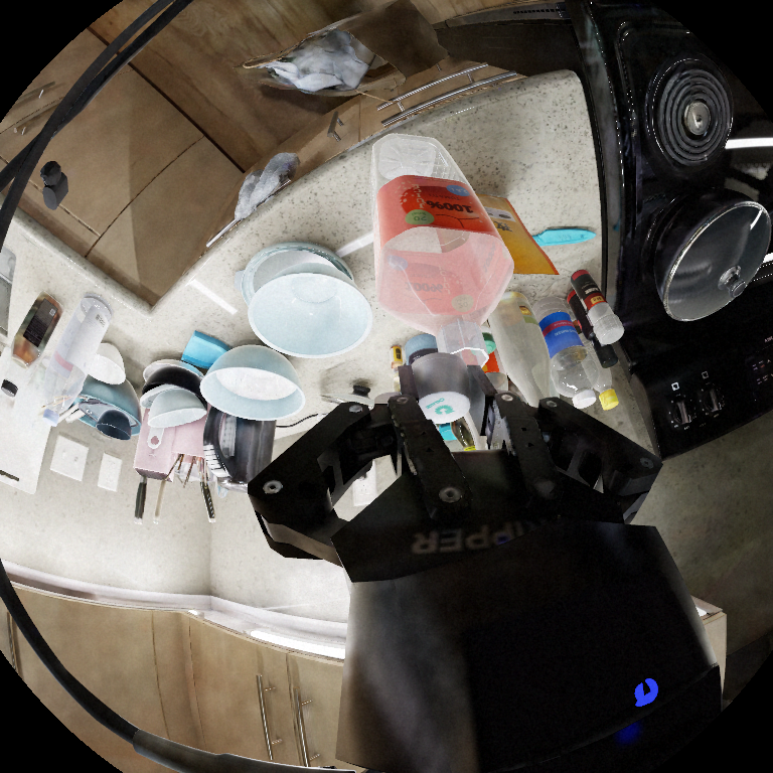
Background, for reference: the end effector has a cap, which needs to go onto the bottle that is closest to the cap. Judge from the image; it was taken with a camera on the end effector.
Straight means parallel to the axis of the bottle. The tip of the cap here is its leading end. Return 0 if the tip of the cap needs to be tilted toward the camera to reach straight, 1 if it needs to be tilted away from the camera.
0
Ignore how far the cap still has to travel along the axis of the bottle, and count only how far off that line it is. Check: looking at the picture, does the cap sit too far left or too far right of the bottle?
Too far left
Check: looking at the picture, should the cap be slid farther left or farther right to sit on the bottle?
Farther right
